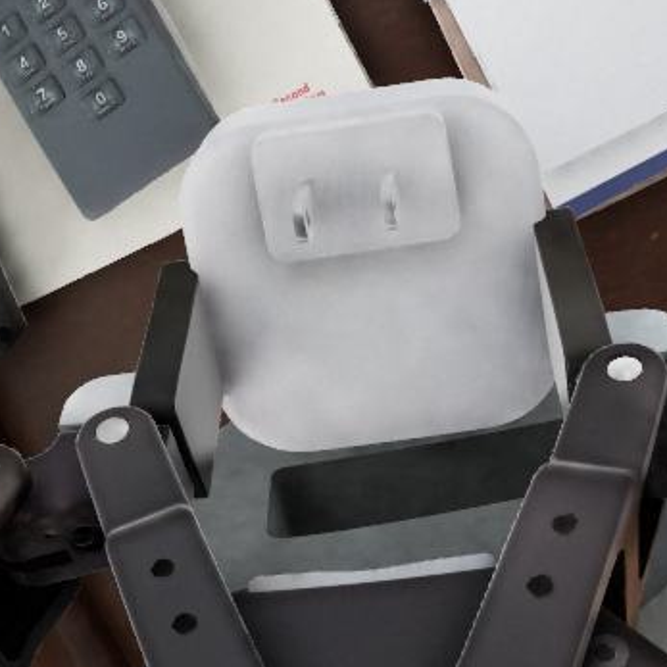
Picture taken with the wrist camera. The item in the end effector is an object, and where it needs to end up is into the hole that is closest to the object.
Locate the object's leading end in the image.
[398, 416]
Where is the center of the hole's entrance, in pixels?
[433, 478]
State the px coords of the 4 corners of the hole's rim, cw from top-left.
[272, 468], [588, 412], [613, 480], [263, 541]
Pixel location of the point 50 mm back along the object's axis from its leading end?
[353, 156]
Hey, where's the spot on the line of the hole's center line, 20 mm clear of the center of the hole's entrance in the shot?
[413, 388]
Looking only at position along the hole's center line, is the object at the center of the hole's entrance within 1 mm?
no
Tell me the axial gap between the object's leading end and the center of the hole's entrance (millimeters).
13.0 mm
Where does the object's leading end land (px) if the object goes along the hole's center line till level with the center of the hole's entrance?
[411, 473]
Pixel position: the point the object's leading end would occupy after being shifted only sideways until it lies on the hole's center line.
[420, 420]
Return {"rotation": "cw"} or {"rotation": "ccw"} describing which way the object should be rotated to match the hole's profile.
{"rotation": "ccw"}
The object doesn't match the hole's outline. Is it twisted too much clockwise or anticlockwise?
clockwise
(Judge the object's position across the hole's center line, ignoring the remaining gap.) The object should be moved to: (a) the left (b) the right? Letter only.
b
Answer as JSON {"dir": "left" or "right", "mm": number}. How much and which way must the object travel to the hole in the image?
{"dir": "right", "mm": 3.8}
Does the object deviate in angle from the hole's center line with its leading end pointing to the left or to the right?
left
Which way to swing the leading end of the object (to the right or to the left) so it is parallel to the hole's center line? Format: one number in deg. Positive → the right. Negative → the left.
2
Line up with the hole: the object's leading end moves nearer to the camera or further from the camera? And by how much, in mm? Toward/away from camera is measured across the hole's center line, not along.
nearer, 3.0 mm
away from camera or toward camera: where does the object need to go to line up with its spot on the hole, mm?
toward camera, 3.0 mm
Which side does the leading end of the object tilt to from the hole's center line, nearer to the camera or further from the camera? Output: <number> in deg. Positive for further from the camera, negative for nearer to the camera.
-3
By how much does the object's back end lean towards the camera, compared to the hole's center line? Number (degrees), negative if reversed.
-3
